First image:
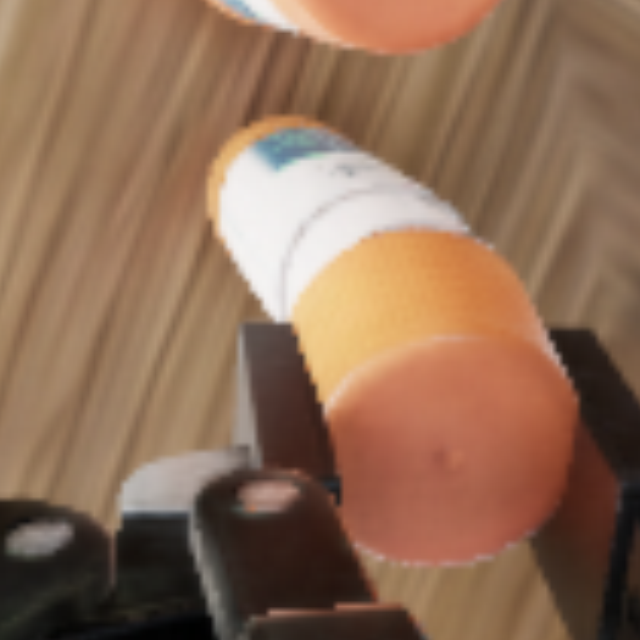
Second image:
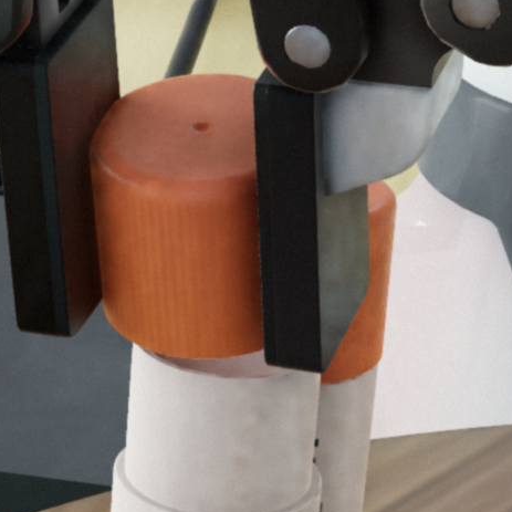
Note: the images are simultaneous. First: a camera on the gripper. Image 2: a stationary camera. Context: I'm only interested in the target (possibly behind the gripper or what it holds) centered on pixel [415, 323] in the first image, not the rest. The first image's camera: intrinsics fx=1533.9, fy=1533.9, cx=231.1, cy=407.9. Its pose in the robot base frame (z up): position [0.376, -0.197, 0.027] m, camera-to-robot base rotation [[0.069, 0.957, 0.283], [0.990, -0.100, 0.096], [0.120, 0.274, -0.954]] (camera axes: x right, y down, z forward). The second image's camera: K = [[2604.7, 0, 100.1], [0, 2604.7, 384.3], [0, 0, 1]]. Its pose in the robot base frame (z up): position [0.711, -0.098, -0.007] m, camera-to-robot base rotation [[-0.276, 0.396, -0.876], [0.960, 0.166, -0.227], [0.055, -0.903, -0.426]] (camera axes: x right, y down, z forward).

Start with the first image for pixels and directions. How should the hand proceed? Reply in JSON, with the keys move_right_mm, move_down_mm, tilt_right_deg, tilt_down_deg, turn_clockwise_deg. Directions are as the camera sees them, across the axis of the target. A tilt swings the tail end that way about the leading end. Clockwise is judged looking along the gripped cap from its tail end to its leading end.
{"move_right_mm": 2.2, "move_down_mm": -0.9, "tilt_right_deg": 3, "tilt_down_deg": -14, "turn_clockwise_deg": 0}
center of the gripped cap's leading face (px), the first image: (408,343)
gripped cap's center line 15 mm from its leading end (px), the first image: (431,410)
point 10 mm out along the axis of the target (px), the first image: (437,343)
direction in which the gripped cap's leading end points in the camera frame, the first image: [-0.06, -0.49, 0.87]
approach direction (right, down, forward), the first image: [-0.12, -0.27, 0.95]
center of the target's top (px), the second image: (228,336)
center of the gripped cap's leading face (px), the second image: (213,294)
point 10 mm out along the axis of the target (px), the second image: (234,263)
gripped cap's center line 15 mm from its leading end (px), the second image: (206,193)
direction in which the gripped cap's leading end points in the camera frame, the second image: [0.08, 0.80, 0.60]
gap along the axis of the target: 6 mm
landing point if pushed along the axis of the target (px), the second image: (209,336)
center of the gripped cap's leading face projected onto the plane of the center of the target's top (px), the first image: (396,331)

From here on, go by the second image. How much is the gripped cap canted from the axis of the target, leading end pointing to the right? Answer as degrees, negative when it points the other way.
6.9

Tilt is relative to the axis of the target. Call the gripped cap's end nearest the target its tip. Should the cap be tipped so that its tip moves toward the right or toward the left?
Its tip should move toward the left.
